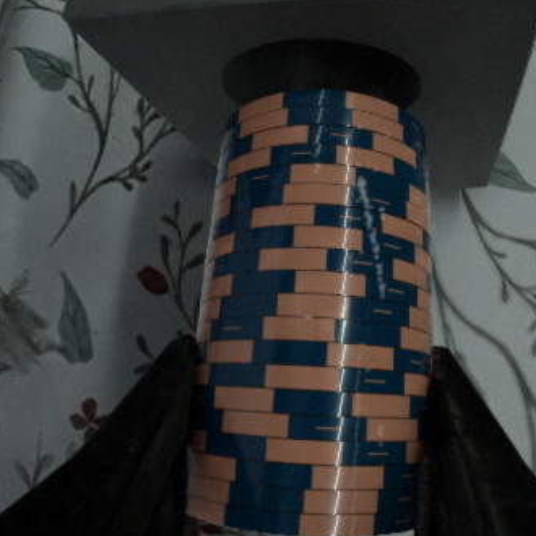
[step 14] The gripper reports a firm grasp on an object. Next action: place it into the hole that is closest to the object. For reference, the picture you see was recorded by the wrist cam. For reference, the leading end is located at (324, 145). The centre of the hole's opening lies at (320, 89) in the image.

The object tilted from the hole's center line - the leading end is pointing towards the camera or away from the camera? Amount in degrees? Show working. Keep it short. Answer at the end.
If it were straight, the object would be seen about 70° from end-on
It's seen about 62° from end-on
Its tail end leans 70 - 62 = 8° towards the camera, so its leading end points away from the camera
So: Away, 8 degrees
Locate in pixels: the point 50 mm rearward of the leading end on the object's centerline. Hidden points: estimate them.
(311, 410)
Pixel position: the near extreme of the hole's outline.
(322, 38)
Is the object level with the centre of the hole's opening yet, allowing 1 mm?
No
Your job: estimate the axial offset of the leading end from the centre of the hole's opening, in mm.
12.5 mm
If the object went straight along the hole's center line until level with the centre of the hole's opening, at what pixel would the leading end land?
(327, 87)
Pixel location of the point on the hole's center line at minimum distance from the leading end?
(318, 146)
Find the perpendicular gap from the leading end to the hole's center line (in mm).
1.5 mm
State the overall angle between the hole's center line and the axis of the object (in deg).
9 degrees
